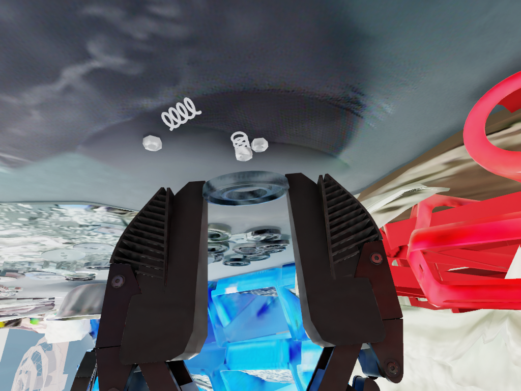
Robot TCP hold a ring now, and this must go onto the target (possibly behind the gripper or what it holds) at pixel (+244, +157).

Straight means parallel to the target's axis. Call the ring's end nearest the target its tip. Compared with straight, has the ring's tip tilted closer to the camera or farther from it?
Closer to the camera.
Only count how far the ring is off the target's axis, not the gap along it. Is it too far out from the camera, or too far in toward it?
Too far out from the camera, 2 mm.
